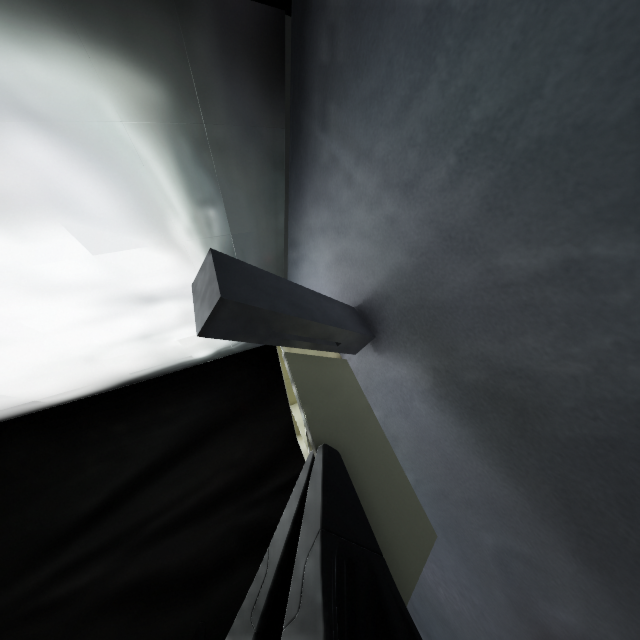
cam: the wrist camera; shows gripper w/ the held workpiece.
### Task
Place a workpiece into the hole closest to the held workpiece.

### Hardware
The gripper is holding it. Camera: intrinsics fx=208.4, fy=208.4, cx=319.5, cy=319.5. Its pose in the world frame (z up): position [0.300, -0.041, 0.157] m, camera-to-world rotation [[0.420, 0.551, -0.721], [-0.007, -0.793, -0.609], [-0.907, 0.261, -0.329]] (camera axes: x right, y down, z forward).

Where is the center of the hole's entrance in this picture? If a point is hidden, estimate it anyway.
(310, 340)
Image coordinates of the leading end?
(318, 356)
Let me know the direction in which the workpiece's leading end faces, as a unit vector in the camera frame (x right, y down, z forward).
[-0.37, -0.75, 0.55]
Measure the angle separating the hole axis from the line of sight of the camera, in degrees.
60 degrees
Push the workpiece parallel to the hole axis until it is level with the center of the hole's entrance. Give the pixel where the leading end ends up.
(312, 344)
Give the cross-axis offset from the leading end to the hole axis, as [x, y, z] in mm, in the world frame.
[1.4, 5.9, 2.0]
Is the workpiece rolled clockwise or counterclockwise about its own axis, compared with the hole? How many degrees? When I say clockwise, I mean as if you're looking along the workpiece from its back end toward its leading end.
Clockwise, 1 degree
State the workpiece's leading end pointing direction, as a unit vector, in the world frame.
[-0.96, 0.27, -0.04]
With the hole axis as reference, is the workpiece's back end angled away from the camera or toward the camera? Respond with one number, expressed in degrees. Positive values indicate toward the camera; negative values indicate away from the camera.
-1
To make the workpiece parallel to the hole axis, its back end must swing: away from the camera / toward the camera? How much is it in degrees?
Toward, 1 degree
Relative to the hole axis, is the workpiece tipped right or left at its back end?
Left
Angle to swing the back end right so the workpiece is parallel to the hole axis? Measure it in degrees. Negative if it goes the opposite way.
3
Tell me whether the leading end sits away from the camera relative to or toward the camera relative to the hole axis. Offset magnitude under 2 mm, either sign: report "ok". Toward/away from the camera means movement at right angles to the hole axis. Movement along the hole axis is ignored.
Away
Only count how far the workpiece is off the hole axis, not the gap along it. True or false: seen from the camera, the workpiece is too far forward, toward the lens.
False
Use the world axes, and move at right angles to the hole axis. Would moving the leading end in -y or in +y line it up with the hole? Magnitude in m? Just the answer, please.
+y, 0.0059 m
